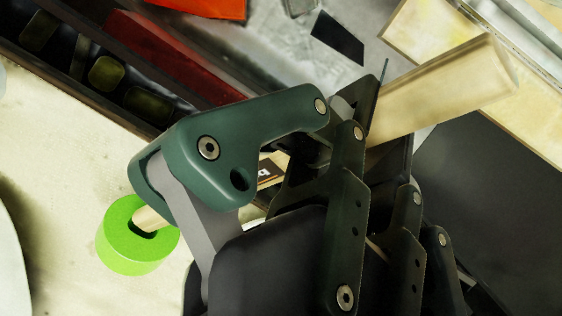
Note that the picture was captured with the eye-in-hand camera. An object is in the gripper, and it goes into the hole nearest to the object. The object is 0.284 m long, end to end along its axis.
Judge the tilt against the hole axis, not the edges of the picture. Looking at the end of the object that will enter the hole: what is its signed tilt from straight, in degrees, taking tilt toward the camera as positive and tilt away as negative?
-10°

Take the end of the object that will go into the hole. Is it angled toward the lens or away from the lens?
Away from the lens

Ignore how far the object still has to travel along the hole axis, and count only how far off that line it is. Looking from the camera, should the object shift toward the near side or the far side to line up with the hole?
Near side

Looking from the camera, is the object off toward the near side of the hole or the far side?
Far side

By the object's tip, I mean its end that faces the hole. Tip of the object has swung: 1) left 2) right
1

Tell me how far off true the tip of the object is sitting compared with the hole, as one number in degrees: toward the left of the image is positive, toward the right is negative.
15°
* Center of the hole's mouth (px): x=143, y=226
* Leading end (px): x=144, y=220
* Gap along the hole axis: 5.5 mm
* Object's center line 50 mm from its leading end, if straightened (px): x=165, y=189
